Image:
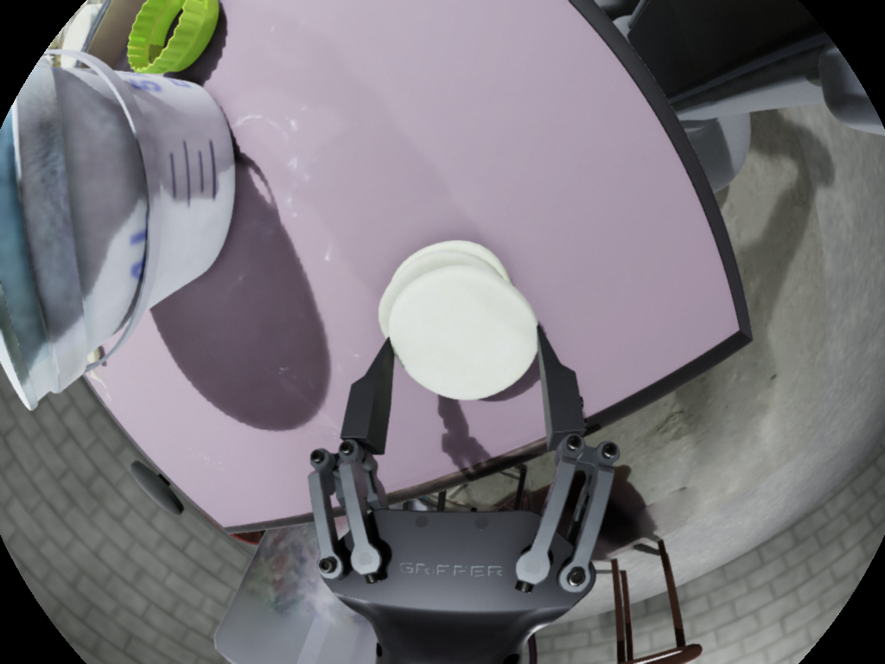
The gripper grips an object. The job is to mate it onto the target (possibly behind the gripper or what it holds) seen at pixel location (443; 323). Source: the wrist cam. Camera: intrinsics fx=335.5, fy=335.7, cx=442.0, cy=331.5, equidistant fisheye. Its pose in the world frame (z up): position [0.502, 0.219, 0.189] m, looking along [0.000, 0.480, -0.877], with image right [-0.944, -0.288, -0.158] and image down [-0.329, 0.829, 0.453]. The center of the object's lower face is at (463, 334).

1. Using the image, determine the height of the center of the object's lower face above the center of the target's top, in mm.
8.6 mm
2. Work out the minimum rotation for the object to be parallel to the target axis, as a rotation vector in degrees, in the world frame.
[1, 3, 0]
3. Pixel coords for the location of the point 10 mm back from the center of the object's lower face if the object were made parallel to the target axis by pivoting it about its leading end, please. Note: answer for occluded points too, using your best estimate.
(461, 343)
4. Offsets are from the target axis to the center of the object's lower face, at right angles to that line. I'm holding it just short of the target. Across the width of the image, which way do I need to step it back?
To the left.
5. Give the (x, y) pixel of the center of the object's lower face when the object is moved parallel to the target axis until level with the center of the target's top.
(465, 326)
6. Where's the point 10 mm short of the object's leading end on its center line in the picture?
(462, 344)
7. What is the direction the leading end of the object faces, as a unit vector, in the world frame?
[0.05, -0.02, -1.00]
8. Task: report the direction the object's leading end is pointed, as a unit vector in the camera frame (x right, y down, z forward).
[0.11, -0.49, 0.86]
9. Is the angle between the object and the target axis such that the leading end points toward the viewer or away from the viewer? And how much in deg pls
Toward, 1°
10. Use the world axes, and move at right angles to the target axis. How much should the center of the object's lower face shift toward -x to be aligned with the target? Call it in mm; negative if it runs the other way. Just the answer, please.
-11.5
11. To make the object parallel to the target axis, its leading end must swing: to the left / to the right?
Right
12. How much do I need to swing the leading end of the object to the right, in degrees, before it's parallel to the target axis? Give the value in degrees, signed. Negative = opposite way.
3
